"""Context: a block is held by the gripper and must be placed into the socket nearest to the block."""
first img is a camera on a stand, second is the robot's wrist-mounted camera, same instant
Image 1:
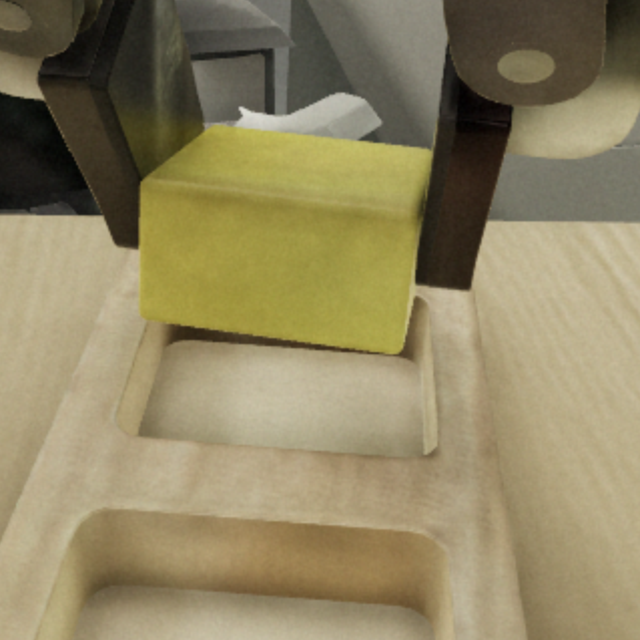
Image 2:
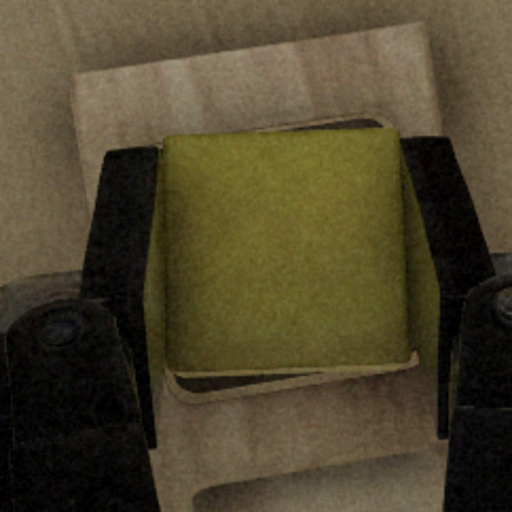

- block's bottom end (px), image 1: [291, 293]
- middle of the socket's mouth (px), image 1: [285, 354]
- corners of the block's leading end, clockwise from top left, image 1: [206, 241], [421, 268], [401, 359], [135, 322]
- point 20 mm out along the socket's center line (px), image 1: [292, 221]
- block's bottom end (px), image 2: [285, 263]
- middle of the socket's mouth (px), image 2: [281, 257]
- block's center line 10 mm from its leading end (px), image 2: [285, 254]
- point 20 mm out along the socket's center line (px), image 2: [282, 262]
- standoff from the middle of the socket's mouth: 10.0 mm
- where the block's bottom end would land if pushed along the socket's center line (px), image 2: [284, 260]
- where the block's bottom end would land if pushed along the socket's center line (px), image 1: [288, 357]

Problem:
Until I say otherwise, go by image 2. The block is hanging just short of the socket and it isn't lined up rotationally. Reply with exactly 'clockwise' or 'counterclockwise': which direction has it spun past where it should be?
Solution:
clockwise

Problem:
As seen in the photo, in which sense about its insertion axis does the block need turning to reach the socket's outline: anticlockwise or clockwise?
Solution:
anticlockwise

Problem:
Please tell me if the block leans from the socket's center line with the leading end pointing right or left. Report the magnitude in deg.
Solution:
1° right

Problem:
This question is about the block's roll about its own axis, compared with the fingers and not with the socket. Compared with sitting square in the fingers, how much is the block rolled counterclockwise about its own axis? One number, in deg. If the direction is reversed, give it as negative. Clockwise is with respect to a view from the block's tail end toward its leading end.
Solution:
-1

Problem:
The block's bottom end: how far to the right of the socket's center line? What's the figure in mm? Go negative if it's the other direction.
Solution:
0.5

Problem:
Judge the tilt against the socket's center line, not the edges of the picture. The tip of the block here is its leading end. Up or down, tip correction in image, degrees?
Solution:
Up 9°

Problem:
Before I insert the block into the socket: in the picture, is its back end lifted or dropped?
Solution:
Lifted
